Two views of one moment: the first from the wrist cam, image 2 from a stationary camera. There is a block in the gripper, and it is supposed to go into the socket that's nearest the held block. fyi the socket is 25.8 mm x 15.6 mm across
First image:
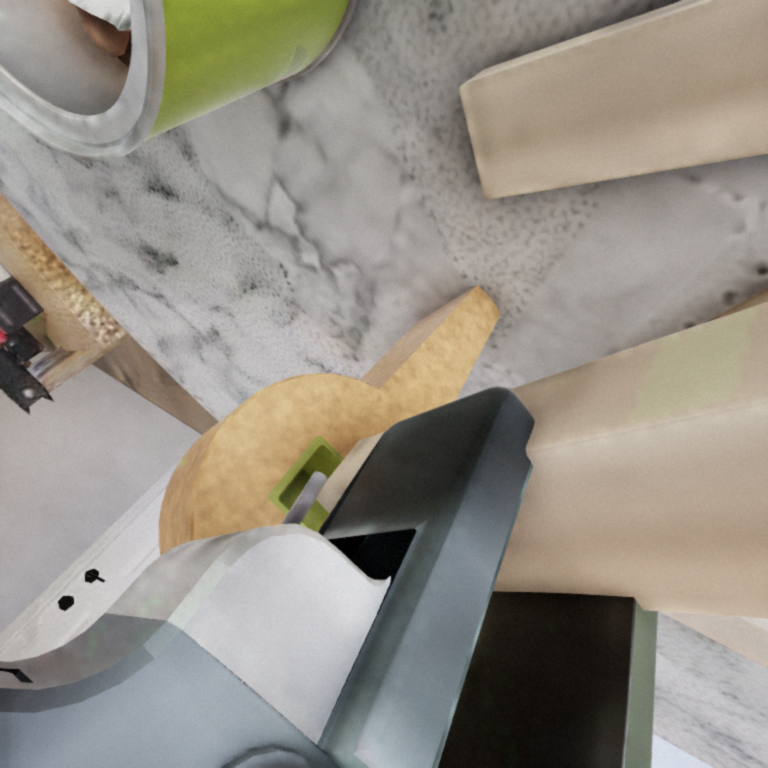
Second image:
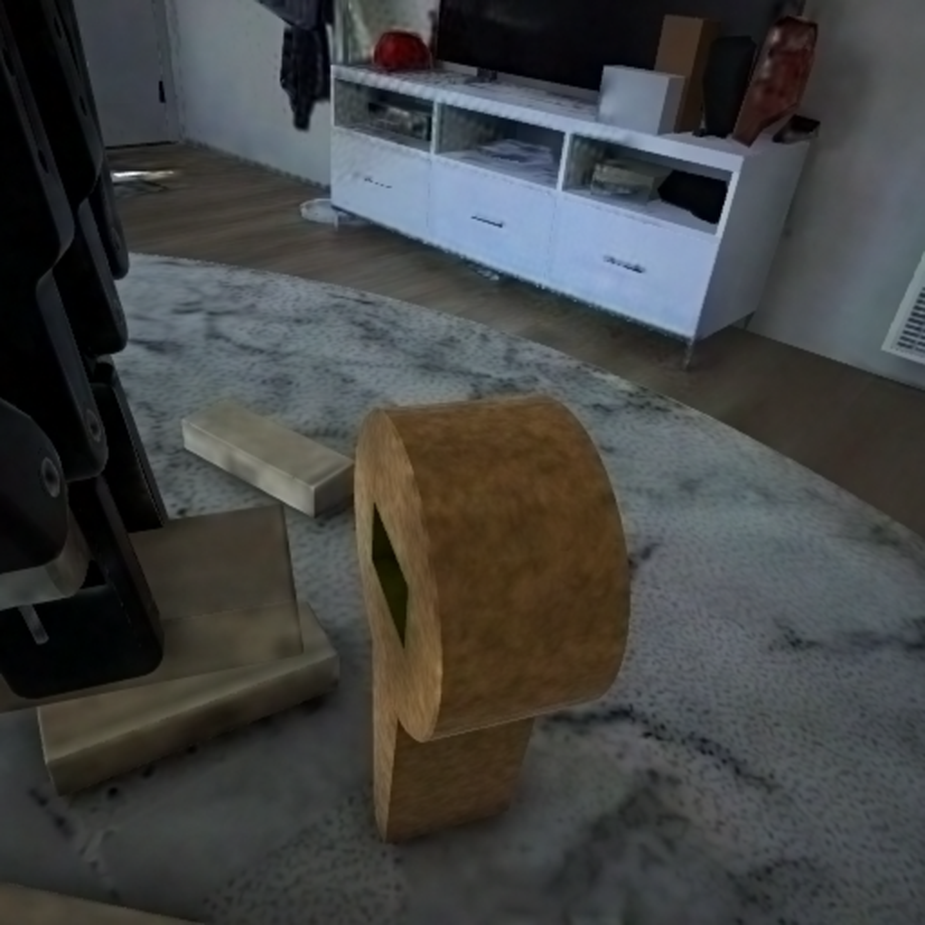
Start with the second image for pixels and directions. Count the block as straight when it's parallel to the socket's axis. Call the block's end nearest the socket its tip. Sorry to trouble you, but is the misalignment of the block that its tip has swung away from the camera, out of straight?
No
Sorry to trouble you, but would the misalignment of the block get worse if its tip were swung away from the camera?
No
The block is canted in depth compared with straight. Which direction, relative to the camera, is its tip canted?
Toward the camera
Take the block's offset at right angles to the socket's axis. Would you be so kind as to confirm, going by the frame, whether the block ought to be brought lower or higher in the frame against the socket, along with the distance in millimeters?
Lower, 2.0 mm
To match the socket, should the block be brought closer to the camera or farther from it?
Farther
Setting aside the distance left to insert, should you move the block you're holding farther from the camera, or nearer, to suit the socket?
Farther
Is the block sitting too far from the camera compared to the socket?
No
